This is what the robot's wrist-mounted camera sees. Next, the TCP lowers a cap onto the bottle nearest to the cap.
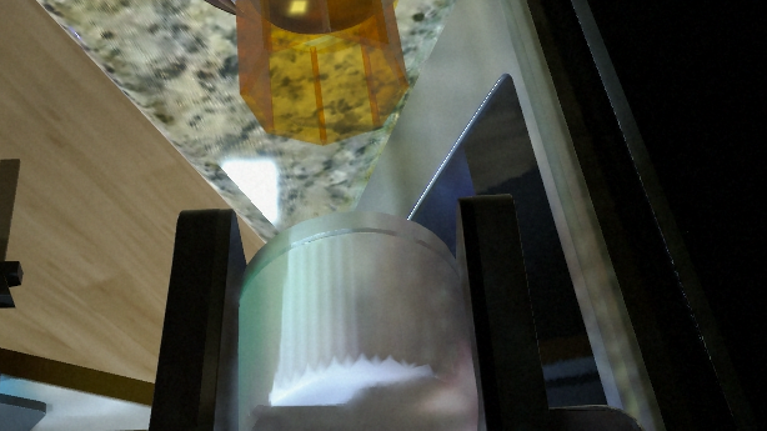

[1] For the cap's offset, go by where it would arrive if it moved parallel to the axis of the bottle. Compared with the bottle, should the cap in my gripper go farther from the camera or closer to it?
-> It should go closer to the camera.

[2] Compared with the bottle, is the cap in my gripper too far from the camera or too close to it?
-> It's too far from the camera.

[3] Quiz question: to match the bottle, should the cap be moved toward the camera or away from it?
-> Toward it

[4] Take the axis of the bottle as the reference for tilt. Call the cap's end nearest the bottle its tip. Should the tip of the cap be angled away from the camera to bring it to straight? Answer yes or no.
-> no

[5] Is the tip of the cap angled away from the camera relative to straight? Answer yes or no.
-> yes
